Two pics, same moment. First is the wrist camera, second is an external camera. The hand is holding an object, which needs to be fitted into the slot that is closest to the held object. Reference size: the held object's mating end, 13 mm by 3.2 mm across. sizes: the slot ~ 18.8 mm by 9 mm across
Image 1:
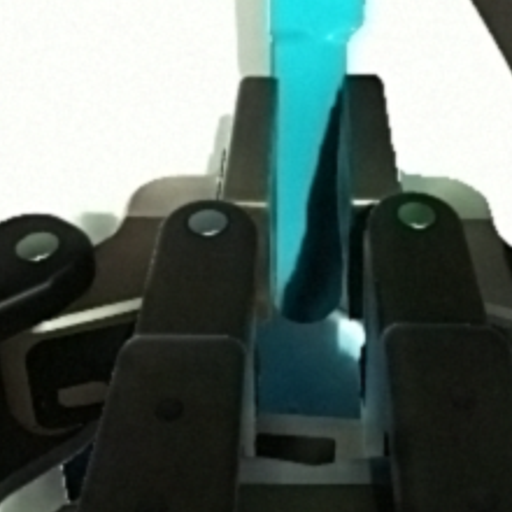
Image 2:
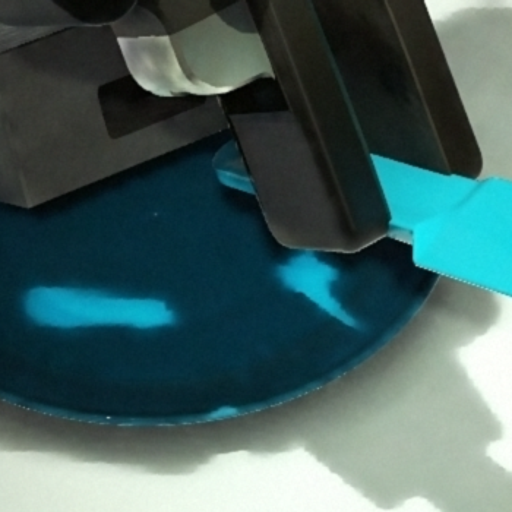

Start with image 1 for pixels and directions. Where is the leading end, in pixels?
(306, 319)

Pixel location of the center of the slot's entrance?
(285, 453)

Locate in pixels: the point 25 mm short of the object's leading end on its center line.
(307, 197)

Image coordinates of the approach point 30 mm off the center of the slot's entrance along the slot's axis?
(284, 324)

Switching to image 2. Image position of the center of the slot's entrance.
(152, 95)

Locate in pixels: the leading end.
(232, 148)

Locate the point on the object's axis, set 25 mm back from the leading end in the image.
(327, 177)

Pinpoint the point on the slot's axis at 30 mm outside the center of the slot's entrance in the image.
(253, 111)

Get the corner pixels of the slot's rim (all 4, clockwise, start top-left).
(95, 87), (194, 49), (208, 102), (109, 141)

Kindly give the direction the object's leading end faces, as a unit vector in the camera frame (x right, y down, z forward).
[-0.58, -0.20, 0.79]

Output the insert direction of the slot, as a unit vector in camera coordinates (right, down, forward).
[-0.56, -0.13, 0.82]

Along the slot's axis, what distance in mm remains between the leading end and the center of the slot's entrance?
27.1 mm

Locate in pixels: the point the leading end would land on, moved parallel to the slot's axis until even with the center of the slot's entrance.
(142, 132)

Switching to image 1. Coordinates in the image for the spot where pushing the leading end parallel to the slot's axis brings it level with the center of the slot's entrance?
(306, 433)

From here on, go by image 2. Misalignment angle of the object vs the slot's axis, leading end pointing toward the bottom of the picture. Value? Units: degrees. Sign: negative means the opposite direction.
-4

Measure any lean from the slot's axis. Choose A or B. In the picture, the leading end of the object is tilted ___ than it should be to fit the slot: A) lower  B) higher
B

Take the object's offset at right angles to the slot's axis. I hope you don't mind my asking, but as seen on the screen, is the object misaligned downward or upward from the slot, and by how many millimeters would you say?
Downward, 6.1 mm

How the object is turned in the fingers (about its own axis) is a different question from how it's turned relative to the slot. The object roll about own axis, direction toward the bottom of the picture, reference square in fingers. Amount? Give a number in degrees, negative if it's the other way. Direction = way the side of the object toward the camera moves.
6

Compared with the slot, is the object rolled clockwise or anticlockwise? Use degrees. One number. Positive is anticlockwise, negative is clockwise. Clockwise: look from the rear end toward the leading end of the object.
11

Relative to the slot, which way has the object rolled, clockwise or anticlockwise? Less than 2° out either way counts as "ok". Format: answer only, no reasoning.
Anticlockwise

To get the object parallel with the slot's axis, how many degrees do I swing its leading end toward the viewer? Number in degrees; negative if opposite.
-2

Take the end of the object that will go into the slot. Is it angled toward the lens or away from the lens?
Toward the lens

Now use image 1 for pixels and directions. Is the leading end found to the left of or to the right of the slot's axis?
Right

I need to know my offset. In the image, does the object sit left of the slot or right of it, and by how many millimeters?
Right of it, 4.0 mm

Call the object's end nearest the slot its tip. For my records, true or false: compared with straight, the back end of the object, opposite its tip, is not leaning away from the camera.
False

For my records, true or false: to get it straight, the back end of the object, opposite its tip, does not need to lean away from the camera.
True

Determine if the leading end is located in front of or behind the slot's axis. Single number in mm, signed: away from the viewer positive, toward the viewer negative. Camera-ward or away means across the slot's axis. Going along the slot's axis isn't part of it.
4.6

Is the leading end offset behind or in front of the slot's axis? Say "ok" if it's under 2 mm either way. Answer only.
Behind
